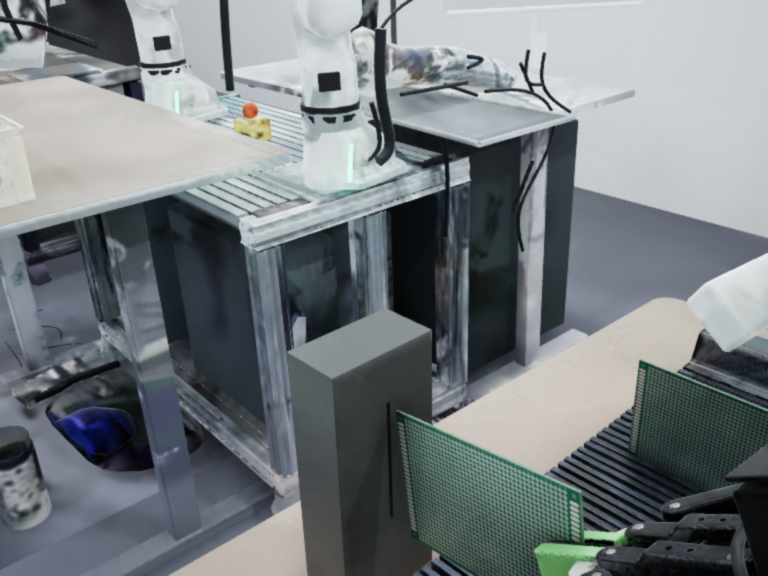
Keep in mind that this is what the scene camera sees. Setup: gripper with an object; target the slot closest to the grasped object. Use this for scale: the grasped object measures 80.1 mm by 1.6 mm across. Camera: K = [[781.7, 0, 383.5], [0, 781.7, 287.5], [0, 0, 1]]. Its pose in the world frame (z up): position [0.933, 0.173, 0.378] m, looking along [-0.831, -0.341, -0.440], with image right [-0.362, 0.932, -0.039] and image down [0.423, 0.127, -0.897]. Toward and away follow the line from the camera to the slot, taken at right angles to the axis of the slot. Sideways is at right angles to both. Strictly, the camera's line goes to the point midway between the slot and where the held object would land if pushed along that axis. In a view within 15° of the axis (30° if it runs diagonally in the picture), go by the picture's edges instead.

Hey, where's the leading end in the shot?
(404, 475)
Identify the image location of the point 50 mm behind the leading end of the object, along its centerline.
(469, 509)
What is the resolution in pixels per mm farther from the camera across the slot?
1.0
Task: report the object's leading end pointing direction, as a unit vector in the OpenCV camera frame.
[-0.63, -0.17, 0.76]
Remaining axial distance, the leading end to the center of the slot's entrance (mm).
11.4 mm
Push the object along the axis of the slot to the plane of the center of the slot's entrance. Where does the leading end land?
(390, 465)
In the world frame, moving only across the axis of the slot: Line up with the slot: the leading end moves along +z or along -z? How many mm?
+z, 1.9 mm
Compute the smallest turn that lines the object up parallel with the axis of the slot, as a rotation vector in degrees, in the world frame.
[-8, 4, 2]
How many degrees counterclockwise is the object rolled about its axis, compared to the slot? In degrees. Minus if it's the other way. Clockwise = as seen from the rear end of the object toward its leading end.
-1.0
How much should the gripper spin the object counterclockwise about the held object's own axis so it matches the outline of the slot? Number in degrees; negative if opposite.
1.0
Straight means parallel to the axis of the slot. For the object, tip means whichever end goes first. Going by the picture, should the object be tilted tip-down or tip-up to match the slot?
tip-up
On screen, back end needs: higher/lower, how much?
Lower, 3.9°
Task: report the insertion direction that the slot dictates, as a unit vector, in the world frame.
[-0.44, -0.90, 0.00]
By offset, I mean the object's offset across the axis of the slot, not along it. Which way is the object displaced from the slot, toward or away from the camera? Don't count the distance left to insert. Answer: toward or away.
away
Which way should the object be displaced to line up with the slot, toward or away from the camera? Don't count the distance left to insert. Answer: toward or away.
toward
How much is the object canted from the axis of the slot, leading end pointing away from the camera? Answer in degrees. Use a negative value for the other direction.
8.5
